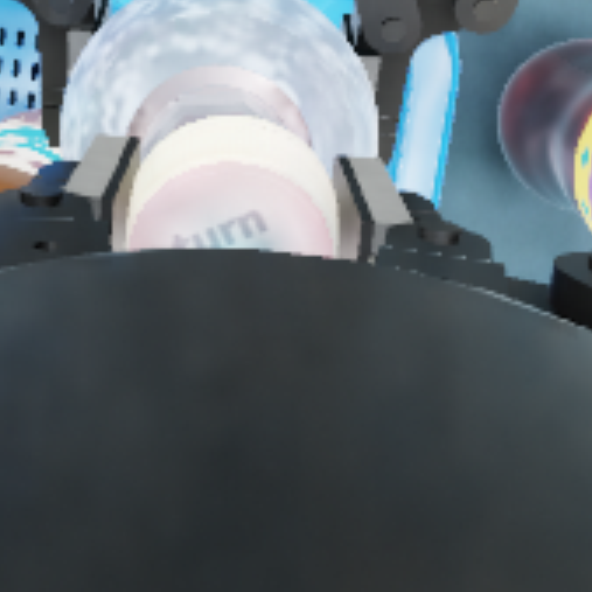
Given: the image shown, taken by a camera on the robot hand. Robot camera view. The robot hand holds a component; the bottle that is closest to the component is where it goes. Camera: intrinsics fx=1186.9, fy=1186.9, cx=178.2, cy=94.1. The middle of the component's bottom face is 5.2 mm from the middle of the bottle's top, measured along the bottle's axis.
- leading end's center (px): (232, 213)
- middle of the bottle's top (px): (217, 180)
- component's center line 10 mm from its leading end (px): (231, 240)
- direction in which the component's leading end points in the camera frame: [0.06, -0.28, 0.96]
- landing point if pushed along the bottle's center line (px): (232, 206)
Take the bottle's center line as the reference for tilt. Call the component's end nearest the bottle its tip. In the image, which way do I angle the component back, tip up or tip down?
Tip down
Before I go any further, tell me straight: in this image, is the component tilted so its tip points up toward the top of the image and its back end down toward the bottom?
Yes
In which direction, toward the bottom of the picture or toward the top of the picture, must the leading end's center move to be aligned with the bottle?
up
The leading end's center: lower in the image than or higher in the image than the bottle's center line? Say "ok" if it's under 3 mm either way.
lower
